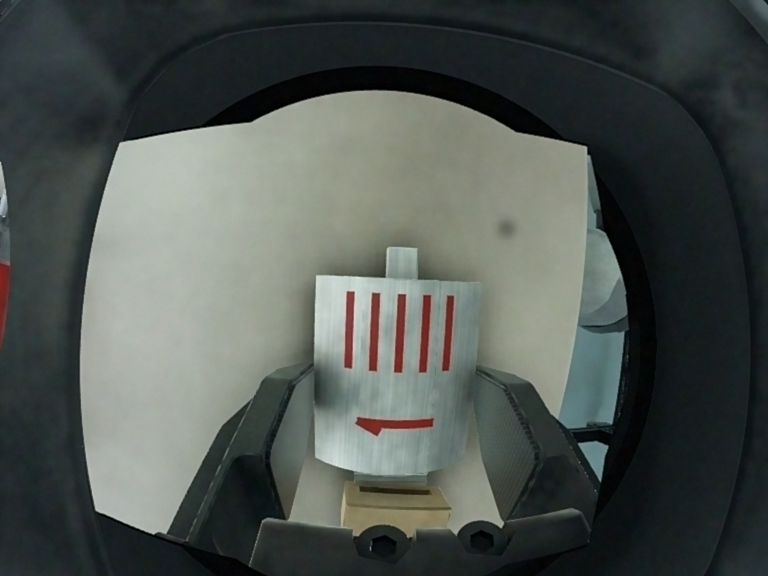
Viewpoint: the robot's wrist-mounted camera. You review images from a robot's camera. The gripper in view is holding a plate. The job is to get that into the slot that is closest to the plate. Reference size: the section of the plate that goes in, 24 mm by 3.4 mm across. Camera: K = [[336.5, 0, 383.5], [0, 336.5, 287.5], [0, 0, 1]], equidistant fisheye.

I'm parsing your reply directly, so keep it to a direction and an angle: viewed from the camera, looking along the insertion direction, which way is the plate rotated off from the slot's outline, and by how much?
clockwise 4.2°
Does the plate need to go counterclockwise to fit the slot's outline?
Yes
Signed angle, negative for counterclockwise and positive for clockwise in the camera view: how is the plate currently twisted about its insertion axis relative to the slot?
4.2°
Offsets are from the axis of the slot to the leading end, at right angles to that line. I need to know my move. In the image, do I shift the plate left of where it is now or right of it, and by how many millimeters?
Right of it, 2 mm
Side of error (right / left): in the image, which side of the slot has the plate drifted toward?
Left
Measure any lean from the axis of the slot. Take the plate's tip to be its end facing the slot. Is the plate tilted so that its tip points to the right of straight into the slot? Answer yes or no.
yes
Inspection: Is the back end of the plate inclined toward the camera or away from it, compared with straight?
The back end is inclined 7.8° toward the camera.
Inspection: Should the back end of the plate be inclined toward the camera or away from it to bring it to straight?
The back end should be inclined 7.8° away from the camera.
